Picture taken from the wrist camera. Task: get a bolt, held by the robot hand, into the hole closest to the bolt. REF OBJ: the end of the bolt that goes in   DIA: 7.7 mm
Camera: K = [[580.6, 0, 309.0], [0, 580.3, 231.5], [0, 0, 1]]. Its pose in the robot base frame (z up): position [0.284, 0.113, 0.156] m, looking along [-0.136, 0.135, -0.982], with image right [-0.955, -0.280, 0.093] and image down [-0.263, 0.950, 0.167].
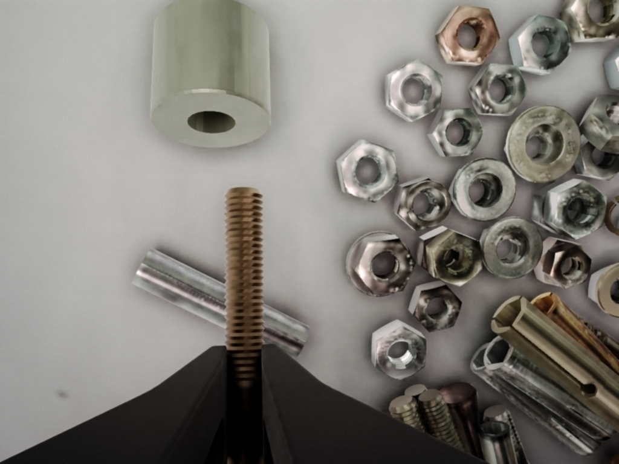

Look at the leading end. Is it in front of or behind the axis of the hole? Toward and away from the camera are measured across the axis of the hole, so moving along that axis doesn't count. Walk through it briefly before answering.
Leading end at (243, 190), hole at (211, 122)
Gap along the axis ≈ 16.7 mm
Pushed straight in, it lands at (242, 115)
Its miss has a component of 7.6 px toward the viewer
Scale that way ≈ 2.26 px/mm
Offset = 7.6 / 2.26 = 3.4 mm
Answer: In front
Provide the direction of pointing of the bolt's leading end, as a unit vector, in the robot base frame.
[0.26, -0.91, -0.32]
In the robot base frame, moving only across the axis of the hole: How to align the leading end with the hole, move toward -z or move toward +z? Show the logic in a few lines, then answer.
Move to the right ≈ -6.5 mm, along [-0.96, -0.26, -0.05]
Move away from the viewer ≈ 3.4 mm, along [-0.08, 0.44, -0.89]
z: -6.5 × -0.05 + 3.4 × -0.89 = -2.7 mm
Answer: -z
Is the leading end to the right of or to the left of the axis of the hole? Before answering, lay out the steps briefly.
Leading end at (243, 190), hole at (211, 122)
Gap along the axis ≈ 16.7 mm
Pushed straight in, it lands at (242, 115)
Its miss has a component of 31.3 px to the right
Scale that way ≈ 4.79 px/mm
Offset = 31.3 / 4.79 = 6.5 mm
Answer: Right
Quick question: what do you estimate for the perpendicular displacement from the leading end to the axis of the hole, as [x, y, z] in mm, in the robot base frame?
[6.1, 3.2, -2.7]
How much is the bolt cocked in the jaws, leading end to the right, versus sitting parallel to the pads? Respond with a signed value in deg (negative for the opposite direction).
0
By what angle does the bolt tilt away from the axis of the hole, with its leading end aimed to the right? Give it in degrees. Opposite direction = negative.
0
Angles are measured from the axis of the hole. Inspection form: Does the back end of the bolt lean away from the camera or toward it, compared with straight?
The back end leans 8° away from the camera.
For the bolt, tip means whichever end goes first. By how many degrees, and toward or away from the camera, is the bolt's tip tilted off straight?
8 degrees, toward the camera.
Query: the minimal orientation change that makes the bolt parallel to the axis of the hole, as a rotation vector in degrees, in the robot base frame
[8, 2, 0]
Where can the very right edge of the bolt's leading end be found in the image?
(263, 190)
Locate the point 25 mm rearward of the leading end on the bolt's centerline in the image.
(244, 316)
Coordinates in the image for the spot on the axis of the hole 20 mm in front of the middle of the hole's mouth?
(210, 211)
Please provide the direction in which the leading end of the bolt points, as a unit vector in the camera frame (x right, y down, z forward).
[-0.03, -0.99, 0.15]
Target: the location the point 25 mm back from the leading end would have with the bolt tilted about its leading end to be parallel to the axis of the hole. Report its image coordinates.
(244, 314)
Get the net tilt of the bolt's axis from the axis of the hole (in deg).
8
